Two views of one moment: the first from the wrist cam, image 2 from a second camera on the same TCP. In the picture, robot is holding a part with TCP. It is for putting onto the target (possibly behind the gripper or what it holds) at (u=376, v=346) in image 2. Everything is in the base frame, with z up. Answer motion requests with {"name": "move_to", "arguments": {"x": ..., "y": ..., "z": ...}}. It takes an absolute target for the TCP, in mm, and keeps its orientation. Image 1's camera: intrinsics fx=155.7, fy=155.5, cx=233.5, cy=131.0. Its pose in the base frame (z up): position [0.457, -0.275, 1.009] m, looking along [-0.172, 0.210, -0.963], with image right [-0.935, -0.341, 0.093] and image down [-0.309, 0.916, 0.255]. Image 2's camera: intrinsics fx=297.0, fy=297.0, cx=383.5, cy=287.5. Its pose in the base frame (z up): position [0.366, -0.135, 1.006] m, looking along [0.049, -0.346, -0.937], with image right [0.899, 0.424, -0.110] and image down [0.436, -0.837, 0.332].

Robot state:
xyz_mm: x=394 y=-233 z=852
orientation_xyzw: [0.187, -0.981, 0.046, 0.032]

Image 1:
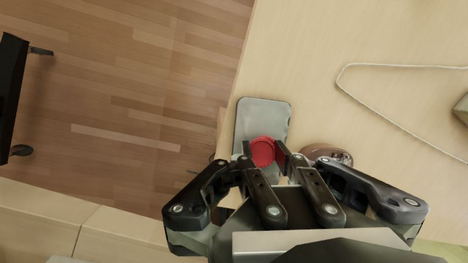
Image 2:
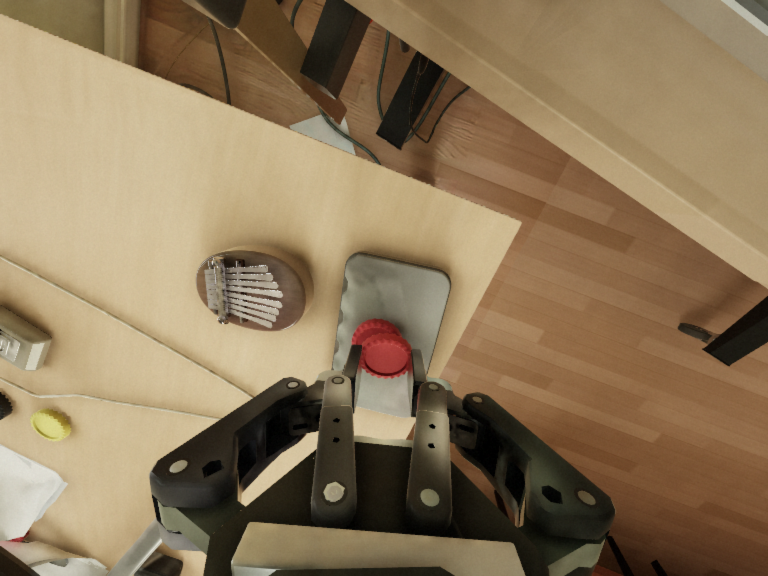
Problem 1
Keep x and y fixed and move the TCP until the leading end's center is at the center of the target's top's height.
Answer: {"name": "move_to", "arguments": {"x": 394, "y": -233, "z": 847}}

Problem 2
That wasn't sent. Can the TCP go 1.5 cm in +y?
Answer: {"name": "move_to", "arguments": {"x": 394, "y": -218, "z": 852}}
